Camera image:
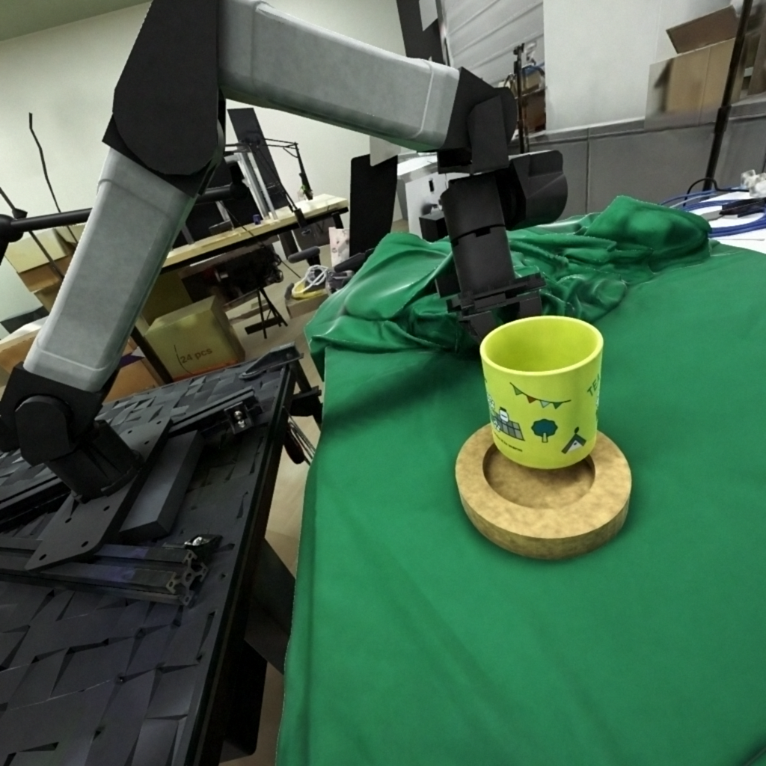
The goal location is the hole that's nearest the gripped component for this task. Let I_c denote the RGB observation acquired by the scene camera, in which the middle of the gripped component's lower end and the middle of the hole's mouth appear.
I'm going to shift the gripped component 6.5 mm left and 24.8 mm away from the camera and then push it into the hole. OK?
No. That move goes the wrong way. Move the gripped component 6.5 mm left and 24.8 mm toward the camera. Then guide it straight in.
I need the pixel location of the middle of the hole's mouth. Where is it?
[535, 464]
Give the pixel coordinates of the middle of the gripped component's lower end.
[541, 434]
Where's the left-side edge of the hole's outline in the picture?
[482, 463]
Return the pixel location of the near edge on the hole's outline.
[537, 509]
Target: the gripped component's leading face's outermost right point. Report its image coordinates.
[594, 434]
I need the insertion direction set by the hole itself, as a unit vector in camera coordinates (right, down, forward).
[0.26, 0.81, 0.53]
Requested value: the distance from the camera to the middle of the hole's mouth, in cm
35.6 cm
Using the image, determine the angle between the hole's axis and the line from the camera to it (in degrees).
42.3
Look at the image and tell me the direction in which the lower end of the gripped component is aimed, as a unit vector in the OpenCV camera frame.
[0.26, 0.81, 0.53]
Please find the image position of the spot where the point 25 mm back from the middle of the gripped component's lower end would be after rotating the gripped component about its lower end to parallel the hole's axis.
[540, 413]
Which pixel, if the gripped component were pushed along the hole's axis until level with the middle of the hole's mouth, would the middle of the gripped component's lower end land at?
[542, 444]
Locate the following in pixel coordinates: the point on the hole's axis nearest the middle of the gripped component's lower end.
[535, 455]
